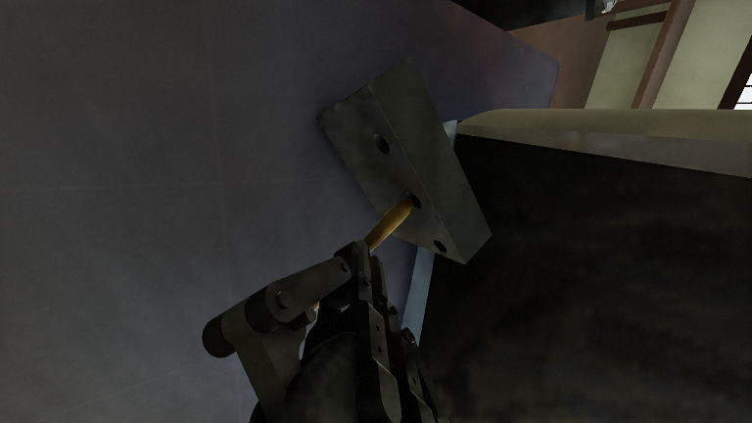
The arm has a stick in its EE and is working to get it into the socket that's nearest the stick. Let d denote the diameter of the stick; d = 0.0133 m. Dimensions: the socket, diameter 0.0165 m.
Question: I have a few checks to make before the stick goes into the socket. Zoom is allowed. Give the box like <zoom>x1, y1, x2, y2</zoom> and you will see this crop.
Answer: <zoom>350, 160, 450, 260</zoom>
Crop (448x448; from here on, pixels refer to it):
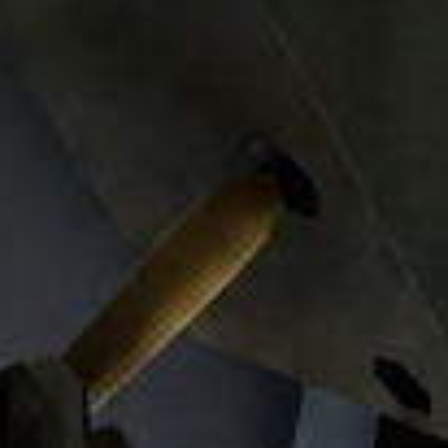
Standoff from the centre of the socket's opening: 2.1 mm
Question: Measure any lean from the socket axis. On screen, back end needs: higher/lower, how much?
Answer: Higher, 4°
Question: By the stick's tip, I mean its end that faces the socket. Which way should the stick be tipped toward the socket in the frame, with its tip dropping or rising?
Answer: dropping
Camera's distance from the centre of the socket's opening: 20.6 cm
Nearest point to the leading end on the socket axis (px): x=276, y=188
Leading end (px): x=269, y=181
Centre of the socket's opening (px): x=284, y=181
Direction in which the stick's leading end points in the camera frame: [0.67, -0.67, 0.33]
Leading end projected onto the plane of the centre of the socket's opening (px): x=277, y=173
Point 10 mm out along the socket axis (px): x=245, y=216
